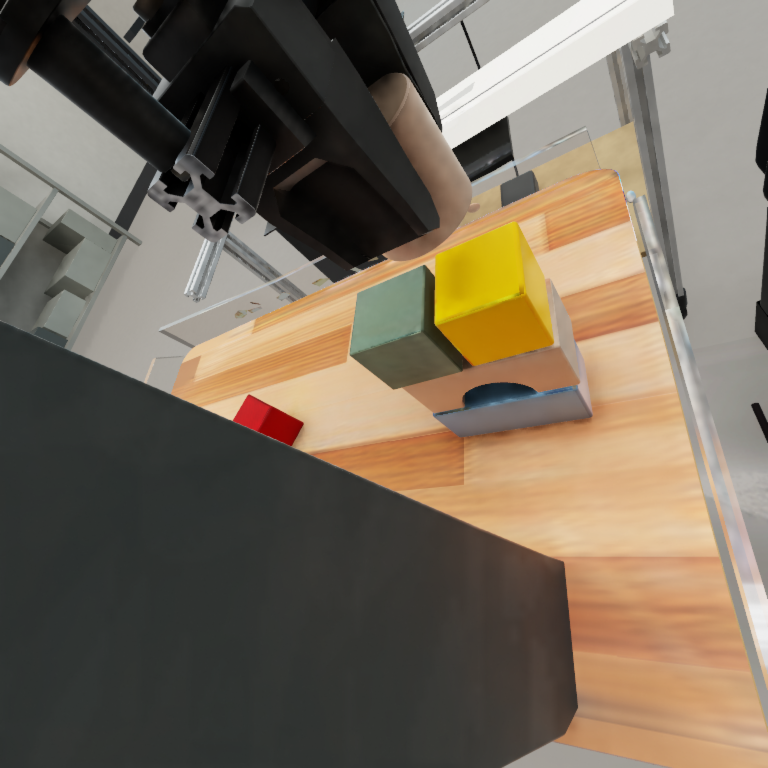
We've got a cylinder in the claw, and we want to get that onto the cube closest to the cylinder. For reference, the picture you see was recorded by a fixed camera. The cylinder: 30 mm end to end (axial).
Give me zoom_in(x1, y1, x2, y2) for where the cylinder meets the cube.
zoom_in(310, 150, 590, 430)
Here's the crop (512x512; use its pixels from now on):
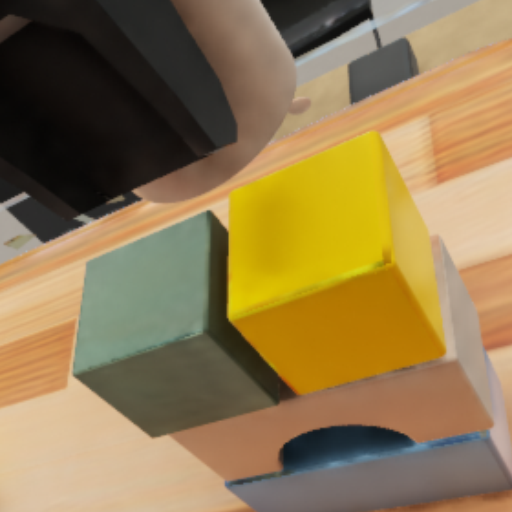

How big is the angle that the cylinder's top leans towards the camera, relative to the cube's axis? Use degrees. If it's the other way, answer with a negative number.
0
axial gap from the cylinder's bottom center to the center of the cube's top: 25.0 mm
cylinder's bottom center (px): (207, 123)
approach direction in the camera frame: [0.57, 0.43, 0.70]

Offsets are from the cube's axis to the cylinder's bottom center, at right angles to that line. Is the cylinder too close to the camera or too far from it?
Too far

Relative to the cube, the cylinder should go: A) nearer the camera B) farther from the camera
A
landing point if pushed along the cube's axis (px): (282, 227)

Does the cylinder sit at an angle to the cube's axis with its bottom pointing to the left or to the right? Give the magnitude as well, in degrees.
right, 1 deg
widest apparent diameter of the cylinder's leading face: 209 px
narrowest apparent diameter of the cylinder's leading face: 112 px
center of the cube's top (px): (300, 222)
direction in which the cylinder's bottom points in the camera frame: [0.58, 0.42, 0.70]

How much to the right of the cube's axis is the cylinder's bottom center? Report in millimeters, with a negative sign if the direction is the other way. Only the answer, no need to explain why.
-2.8
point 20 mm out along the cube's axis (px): (243, 140)
